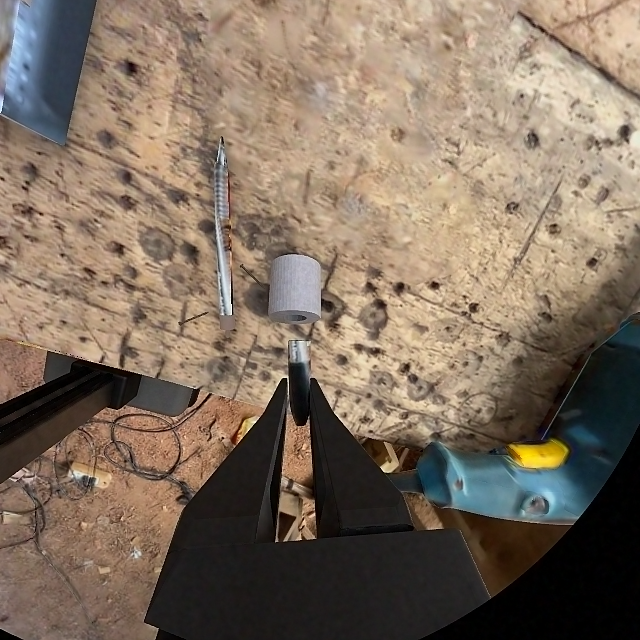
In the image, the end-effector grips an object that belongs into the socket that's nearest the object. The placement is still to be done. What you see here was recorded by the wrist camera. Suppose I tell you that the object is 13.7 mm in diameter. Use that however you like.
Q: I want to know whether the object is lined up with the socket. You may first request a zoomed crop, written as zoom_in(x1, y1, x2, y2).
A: zoom_in(220, 270, 380, 430)
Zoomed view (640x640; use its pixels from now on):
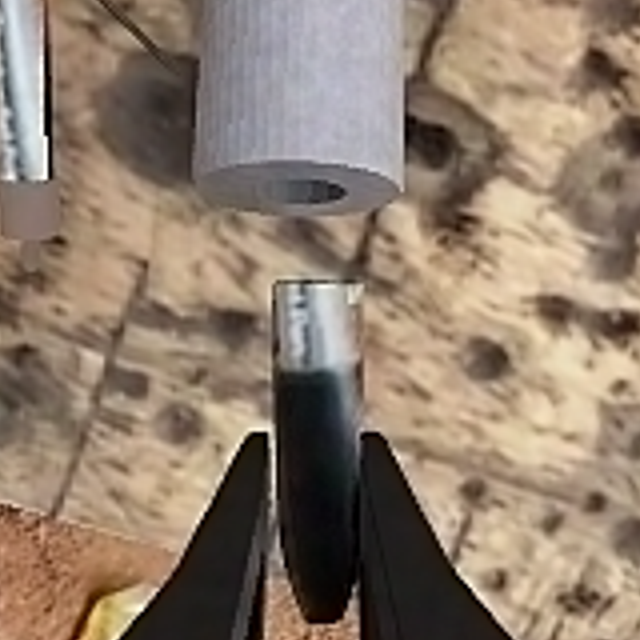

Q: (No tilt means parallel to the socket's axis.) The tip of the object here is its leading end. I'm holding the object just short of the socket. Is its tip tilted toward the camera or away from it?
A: Toward the camera.

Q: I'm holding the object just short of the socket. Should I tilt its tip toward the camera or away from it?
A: Away from the camera.

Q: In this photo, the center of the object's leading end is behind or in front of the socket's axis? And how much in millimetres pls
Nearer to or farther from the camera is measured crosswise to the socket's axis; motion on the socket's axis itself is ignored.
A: Can't tell exactly from this view: probably between 9.0 mm in front and 2.0 mm behind. I'd look again from closer, or from another side.

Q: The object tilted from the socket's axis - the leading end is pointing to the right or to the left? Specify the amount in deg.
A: Left, 1°

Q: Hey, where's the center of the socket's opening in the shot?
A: (298, 192)

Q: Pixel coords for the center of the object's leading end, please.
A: (318, 281)

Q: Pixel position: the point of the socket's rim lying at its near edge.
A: (298, 178)

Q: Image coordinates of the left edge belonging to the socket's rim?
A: (249, 190)

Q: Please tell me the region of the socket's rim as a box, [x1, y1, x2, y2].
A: [250, 178, 346, 204]

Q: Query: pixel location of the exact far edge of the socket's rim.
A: (299, 204)

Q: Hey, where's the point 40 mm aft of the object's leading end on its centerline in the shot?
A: (317, 557)

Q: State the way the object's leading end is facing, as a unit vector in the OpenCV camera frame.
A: [0.00, -1.00, 0.07]

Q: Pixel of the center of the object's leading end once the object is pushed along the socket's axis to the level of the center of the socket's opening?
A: (320, 186)

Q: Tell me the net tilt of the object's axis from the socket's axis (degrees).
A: 12°
